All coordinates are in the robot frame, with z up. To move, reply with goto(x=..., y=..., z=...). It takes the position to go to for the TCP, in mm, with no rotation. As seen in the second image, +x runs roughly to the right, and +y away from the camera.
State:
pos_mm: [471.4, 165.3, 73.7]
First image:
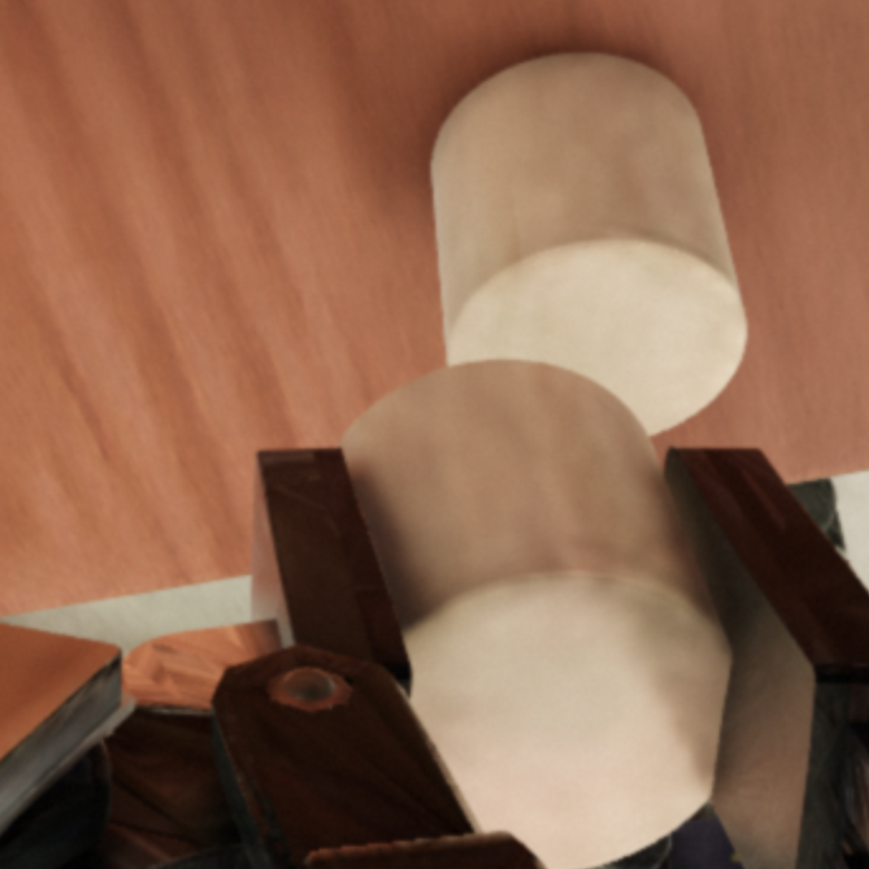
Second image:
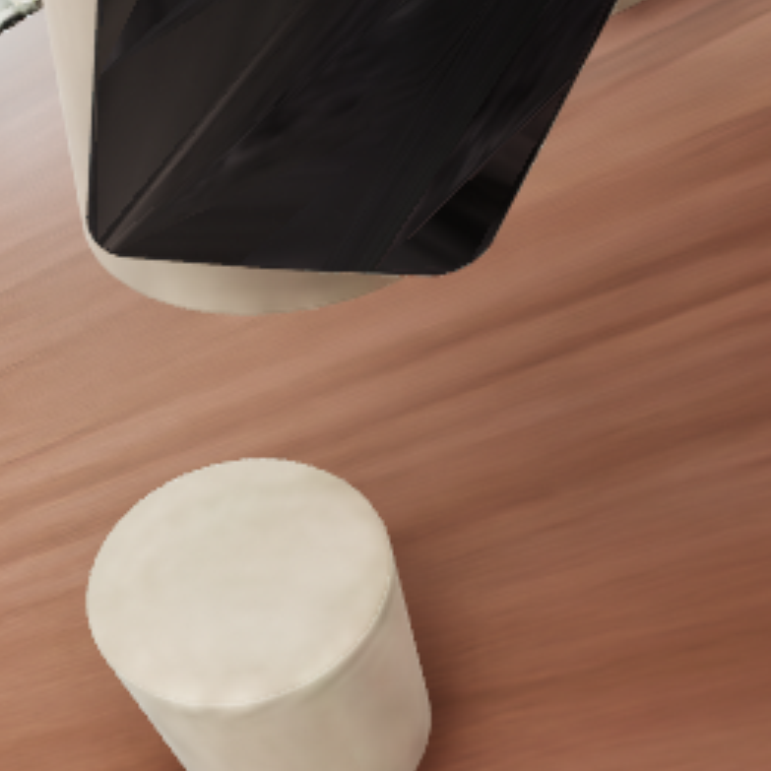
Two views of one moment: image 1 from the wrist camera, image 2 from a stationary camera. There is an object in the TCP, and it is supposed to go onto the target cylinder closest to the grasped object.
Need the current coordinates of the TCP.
[471.4, 165.3, 73.7]
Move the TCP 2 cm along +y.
goto(x=471.4, y=185.3, z=73.7)
